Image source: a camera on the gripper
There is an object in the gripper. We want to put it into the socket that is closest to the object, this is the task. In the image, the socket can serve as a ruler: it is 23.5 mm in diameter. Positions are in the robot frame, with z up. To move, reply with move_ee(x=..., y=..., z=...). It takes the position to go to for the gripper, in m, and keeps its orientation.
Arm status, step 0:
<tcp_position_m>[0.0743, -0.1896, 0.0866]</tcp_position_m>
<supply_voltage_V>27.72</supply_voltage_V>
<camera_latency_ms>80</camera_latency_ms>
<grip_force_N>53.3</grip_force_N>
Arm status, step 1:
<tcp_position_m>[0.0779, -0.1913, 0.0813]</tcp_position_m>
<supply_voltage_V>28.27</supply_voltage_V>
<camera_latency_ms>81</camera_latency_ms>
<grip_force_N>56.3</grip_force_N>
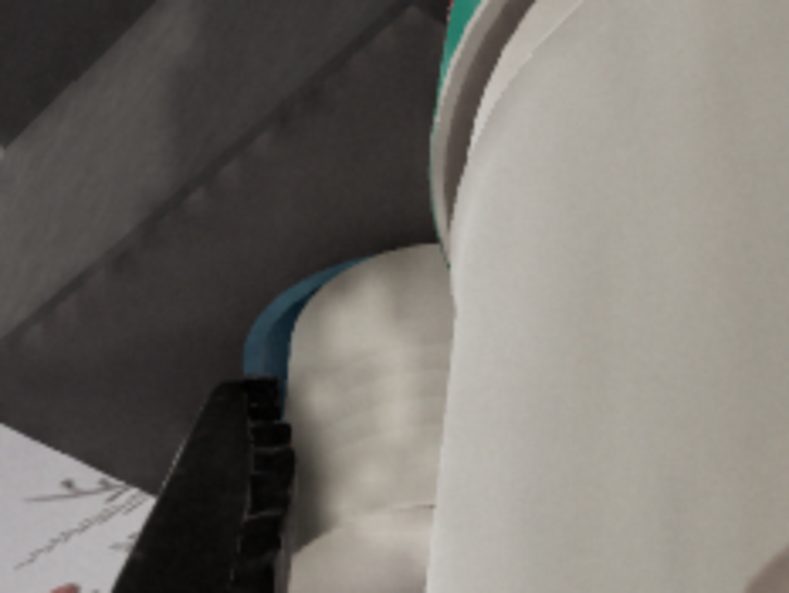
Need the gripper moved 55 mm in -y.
move_ee(x=0.0779, y=-0.2463, z=0.0813)
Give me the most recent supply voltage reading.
28.27 V
